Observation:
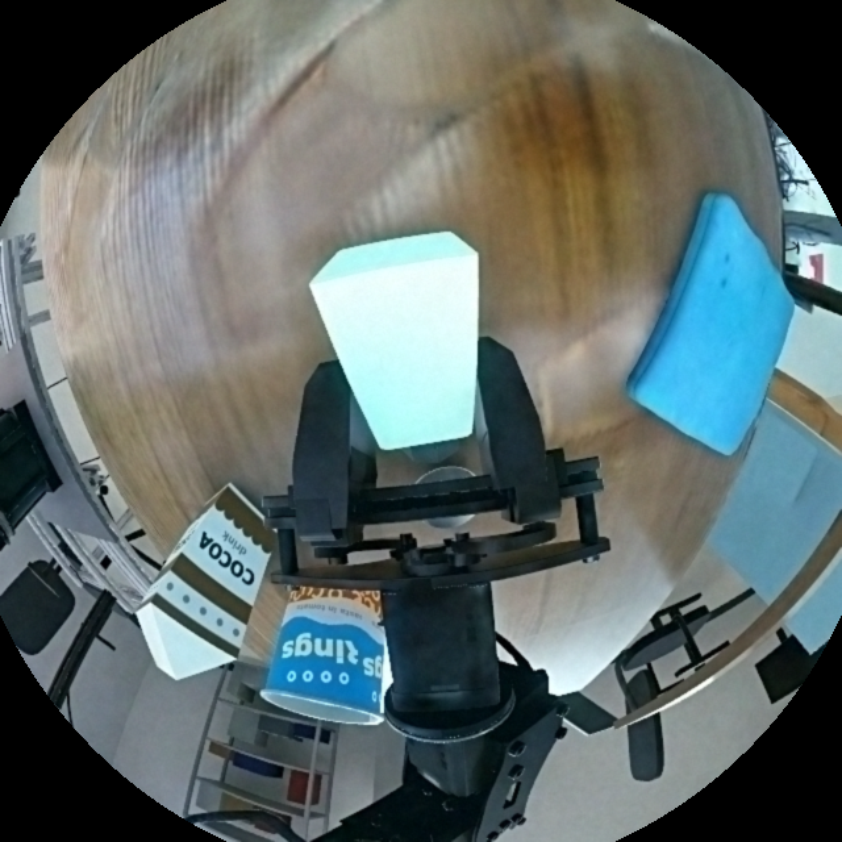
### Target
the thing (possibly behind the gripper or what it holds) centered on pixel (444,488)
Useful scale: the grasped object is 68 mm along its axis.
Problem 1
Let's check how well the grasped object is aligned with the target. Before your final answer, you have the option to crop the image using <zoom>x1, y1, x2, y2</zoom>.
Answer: <zoom>250, 160, 660, 570</zoom>
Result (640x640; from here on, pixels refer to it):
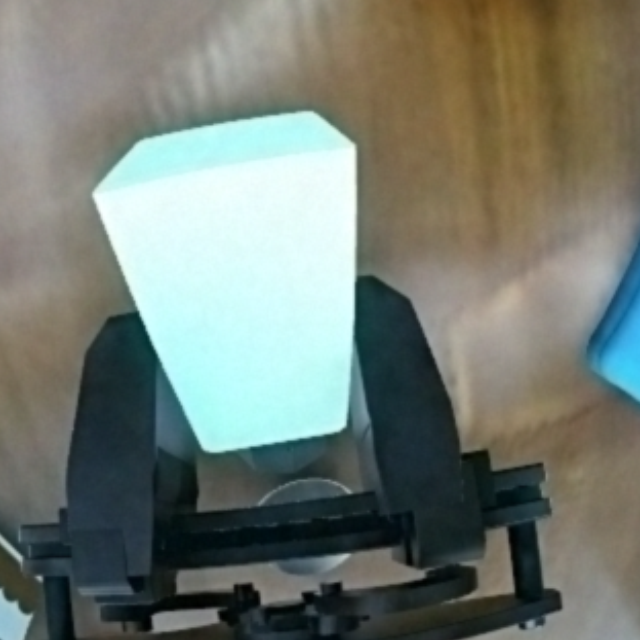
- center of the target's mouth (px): (303, 513)
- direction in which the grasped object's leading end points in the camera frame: [0.14, 0.74, 0.66]
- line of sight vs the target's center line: 47°
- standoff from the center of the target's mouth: 21 mm
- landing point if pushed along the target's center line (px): (299, 503)

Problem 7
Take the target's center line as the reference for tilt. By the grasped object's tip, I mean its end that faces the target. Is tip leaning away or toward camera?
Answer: away

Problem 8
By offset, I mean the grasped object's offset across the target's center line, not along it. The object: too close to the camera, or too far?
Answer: Too far

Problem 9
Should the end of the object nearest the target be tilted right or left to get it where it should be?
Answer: right

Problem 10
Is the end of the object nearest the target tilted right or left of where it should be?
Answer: left
